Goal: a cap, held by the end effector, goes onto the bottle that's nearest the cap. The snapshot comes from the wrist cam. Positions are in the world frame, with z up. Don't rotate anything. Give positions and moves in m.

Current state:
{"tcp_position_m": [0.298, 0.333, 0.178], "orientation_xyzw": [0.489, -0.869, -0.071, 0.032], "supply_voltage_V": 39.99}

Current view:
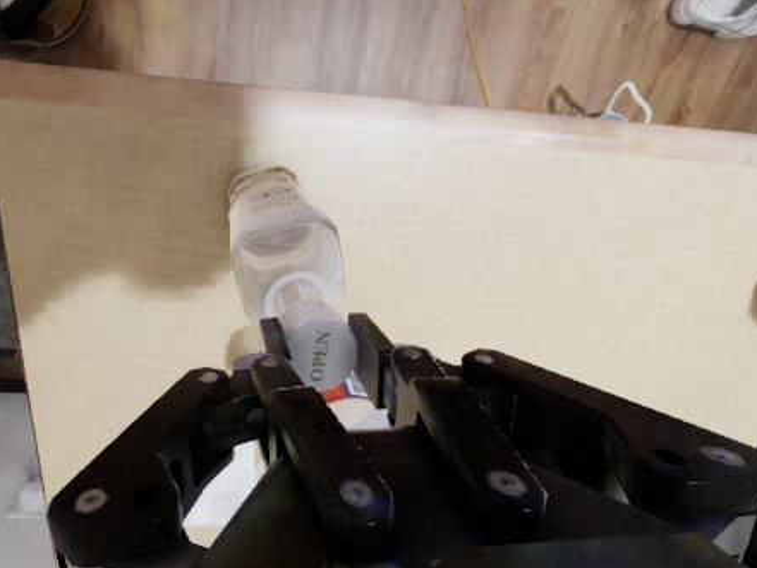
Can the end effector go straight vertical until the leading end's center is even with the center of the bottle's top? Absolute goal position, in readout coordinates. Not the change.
[0.298, 0.333, 0.174]
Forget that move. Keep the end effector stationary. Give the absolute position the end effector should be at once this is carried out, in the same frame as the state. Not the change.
[0.298, 0.333, 0.178]
